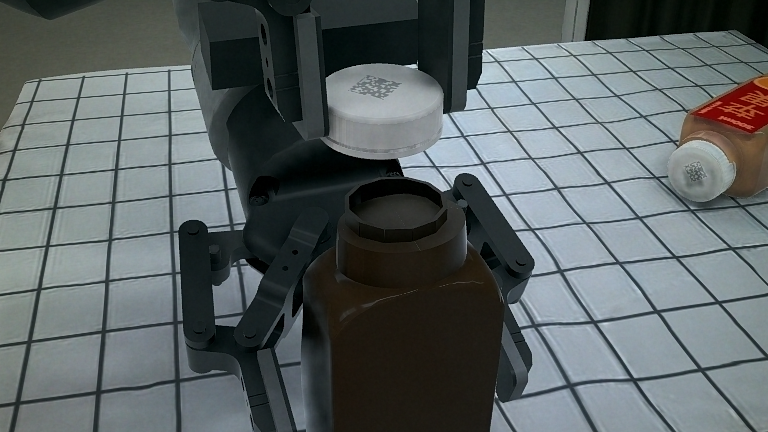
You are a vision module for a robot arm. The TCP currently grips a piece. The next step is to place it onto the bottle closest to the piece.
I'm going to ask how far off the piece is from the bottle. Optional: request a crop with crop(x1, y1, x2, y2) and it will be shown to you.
crop(270, 70, 510, 310)
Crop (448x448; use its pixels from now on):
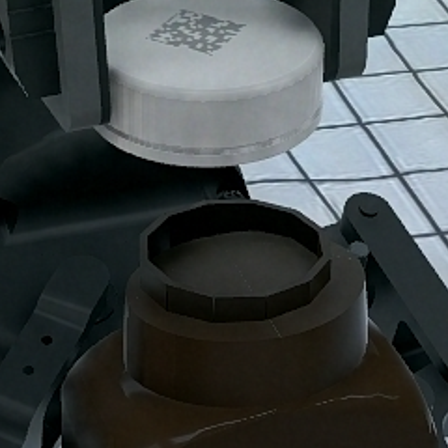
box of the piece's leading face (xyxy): [87, 52, 322, 167]
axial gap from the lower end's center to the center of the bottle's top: 23 mm
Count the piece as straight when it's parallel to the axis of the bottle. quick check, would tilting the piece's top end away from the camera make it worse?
no
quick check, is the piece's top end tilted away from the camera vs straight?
no
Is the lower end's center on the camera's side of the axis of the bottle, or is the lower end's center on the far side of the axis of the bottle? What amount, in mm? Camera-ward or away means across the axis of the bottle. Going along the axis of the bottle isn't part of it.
6 mm to the far side
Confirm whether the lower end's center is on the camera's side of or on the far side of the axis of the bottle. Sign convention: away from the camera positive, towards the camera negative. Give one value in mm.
6
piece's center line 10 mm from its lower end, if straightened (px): [204, 50]
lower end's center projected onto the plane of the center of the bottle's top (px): [205, 228]
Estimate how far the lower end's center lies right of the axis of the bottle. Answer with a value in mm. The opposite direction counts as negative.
-5
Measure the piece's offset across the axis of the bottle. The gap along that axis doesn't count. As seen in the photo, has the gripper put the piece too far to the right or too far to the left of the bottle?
It has put it too far to the left.
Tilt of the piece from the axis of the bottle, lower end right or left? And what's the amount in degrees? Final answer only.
0.7° left
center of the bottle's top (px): [234, 245]
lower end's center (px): [205, 106]
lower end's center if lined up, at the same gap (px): [234, 121]
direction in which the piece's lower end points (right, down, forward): [-0.01, 0.81, 0.58]
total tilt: 3.8°
